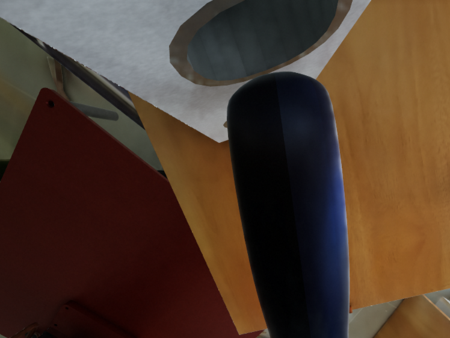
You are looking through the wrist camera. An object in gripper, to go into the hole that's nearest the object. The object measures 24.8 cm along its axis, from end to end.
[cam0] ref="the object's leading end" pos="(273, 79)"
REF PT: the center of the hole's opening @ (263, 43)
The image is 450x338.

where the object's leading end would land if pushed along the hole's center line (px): (265, 53)
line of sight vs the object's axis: 75°
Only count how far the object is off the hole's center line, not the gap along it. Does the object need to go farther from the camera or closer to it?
Closer to the camera, by 5.0 mm.
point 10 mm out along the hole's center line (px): (277, 91)
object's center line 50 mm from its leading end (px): (299, 254)
